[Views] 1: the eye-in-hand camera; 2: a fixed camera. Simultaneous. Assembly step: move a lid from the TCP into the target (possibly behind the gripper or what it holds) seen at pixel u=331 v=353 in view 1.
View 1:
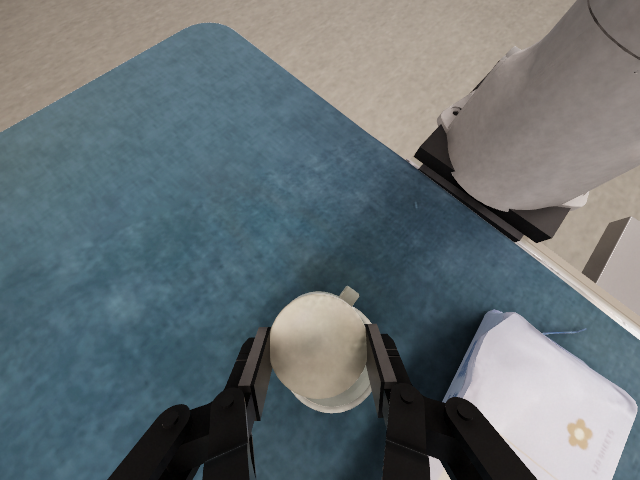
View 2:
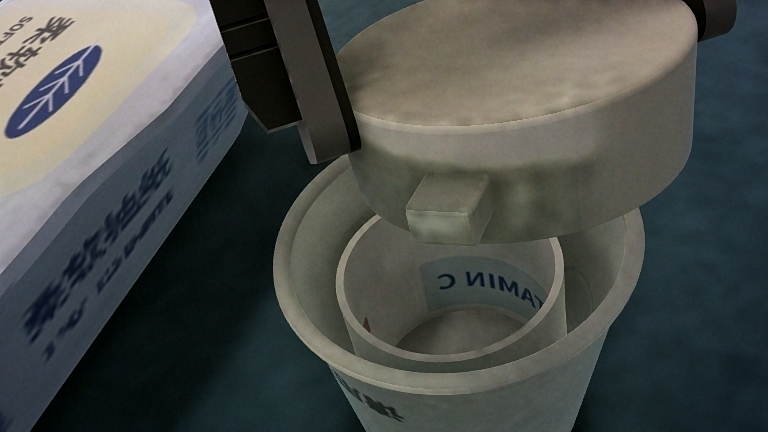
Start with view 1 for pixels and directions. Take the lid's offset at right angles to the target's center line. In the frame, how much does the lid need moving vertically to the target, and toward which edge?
15 mm, toward the bottom edge
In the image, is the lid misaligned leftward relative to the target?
Yes
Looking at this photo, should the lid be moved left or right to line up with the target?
It should be moved right.
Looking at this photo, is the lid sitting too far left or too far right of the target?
It's sitting too far left.
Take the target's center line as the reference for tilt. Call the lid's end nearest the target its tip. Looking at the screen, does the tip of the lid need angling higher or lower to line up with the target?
Lower
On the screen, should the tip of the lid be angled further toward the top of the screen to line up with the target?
No
